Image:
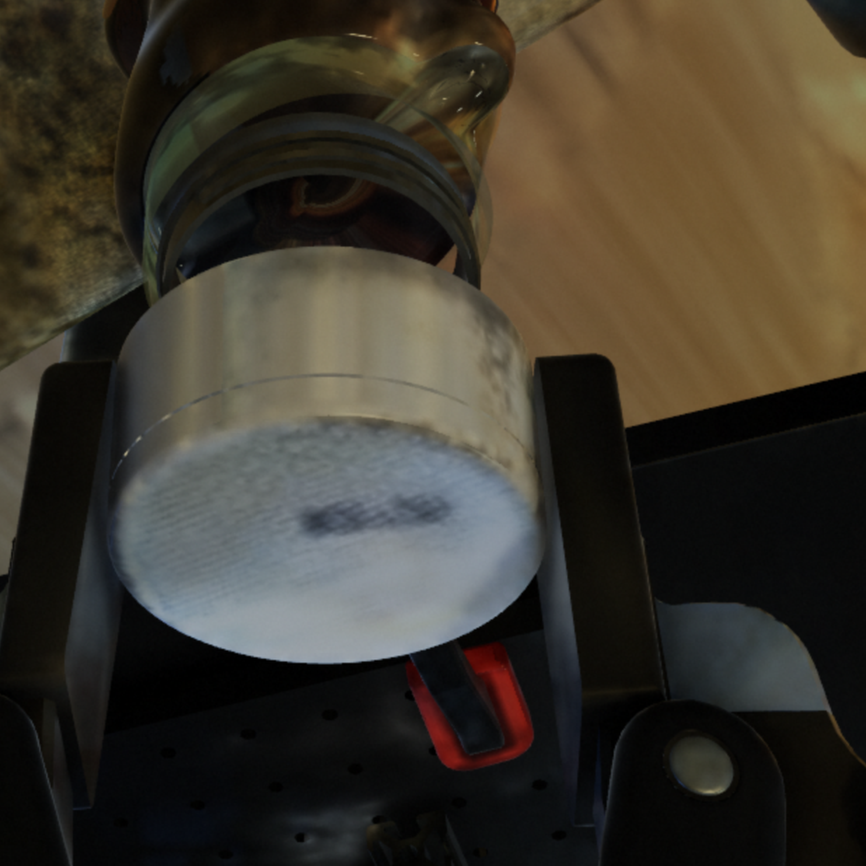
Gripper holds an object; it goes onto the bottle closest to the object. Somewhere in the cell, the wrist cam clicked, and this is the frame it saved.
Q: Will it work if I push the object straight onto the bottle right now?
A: No. Swing the object's tail end 12 deg toward the viewer, pivoting on its leading end. Then push it straight on.
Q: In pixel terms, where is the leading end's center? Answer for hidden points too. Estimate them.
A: (322, 390)
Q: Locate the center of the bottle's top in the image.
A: (318, 304)
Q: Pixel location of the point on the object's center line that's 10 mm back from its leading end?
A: (324, 473)
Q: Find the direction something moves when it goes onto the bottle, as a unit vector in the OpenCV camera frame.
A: [0.00, -0.53, 0.85]
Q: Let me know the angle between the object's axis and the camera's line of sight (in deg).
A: 50
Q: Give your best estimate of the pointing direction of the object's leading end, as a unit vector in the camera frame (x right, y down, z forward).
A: [0.01, -0.70, 0.71]
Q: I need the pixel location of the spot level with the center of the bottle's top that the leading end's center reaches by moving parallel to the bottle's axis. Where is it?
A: (318, 316)
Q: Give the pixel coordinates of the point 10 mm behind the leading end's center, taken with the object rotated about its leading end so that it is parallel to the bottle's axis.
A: (326, 456)
